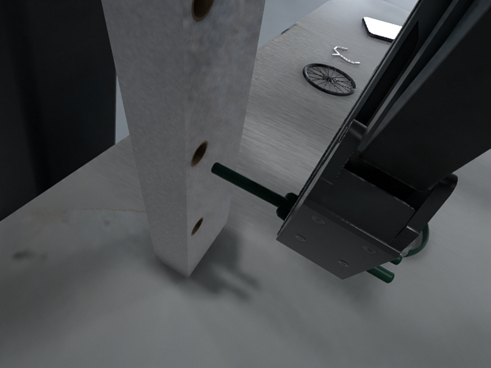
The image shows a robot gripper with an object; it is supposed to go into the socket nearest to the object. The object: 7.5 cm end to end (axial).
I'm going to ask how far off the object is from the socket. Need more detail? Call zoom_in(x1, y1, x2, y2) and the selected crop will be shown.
zoom_in(160, 120, 270, 230)
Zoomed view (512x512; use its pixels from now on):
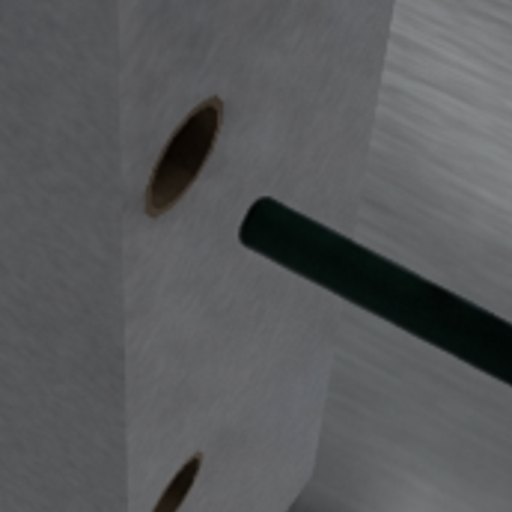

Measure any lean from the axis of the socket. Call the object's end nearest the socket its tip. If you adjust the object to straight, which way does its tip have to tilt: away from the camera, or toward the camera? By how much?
Away from the camera, 4 degrees

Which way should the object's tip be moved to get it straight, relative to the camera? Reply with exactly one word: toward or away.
away

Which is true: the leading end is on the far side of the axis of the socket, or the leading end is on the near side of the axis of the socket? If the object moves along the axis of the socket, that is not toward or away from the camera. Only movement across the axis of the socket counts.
far side

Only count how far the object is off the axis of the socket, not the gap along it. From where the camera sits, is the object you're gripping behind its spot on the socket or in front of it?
Behind

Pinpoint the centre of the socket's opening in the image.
(184, 157)

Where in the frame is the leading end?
(246, 216)

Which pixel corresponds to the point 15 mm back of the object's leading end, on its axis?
(411, 308)

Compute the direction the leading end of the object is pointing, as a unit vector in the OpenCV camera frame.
[-0.87, -0.49, 0.11]

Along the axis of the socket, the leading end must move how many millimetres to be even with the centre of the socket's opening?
5.7 mm

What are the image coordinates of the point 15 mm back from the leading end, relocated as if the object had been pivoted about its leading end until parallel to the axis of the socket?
(410, 306)

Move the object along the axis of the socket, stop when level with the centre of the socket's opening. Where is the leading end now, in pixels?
(186, 182)
